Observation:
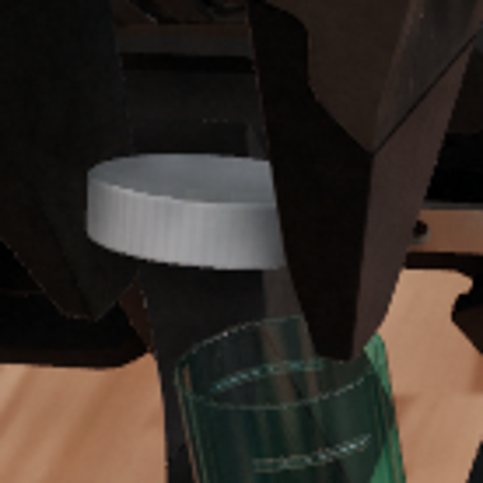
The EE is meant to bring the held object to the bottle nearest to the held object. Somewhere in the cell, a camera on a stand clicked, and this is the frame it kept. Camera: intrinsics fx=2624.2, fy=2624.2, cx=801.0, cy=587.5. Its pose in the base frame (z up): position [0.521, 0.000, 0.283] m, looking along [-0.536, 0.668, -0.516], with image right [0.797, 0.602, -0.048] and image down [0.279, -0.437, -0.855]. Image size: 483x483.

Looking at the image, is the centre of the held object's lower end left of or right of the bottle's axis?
Left
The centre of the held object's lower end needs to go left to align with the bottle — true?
No
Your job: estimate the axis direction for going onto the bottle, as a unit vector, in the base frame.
[0.00, 0.00, -1.00]
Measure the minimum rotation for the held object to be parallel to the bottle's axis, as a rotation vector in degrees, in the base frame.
[15, 0, 0]
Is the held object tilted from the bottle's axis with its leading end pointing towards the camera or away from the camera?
Towards
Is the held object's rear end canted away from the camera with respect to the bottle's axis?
Yes
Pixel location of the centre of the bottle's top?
[279, 358]
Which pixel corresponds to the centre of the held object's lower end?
[216, 240]
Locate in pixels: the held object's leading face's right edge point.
[343, 247]
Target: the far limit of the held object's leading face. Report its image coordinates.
[208, 214]
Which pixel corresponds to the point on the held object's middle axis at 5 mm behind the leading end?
[218, 193]
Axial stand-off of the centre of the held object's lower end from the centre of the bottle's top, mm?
14.1 mm
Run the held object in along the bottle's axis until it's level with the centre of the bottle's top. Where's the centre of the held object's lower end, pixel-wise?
[237, 361]
